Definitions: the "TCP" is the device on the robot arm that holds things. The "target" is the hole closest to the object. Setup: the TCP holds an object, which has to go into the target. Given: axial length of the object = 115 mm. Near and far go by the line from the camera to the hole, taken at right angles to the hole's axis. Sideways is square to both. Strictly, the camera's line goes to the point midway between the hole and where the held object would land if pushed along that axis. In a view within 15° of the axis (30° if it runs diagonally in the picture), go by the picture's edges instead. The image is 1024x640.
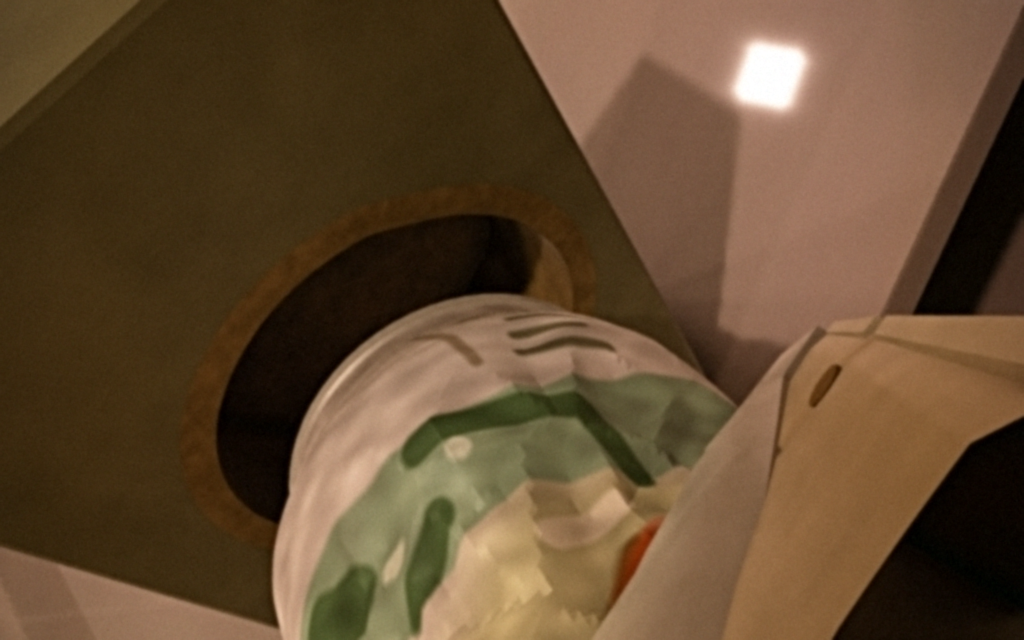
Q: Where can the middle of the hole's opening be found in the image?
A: [413, 383]
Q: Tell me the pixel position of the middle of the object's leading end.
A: [470, 458]
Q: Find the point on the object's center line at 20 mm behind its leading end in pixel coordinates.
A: [520, 535]
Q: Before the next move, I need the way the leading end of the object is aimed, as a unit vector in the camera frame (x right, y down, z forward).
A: [-0.37, -0.39, 0.84]
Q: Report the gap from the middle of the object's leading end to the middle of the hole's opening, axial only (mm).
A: 19
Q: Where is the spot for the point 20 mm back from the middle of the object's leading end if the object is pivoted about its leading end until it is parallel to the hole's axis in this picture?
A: [545, 553]
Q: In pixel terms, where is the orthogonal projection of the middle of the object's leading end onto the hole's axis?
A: [472, 458]
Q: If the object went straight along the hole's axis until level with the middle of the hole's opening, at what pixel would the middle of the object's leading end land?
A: [410, 383]
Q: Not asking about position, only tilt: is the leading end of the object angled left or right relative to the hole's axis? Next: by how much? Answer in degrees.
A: 3 degrees right
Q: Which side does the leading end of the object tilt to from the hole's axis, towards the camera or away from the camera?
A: away
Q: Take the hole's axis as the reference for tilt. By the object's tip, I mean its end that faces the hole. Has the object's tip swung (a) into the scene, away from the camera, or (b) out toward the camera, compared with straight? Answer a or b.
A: a
